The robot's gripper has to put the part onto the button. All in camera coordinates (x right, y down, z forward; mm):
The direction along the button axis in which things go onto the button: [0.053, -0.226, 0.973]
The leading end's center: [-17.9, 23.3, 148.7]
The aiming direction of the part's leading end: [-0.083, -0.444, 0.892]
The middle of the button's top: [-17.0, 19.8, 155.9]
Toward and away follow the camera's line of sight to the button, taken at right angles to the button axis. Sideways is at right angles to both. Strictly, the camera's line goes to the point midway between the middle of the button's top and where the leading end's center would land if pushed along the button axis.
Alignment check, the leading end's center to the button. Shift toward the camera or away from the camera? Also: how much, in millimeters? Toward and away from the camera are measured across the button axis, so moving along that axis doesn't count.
toward, 1.9 mm
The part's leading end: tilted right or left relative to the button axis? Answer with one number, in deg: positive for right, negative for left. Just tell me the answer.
-13
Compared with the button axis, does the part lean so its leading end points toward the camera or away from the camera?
toward
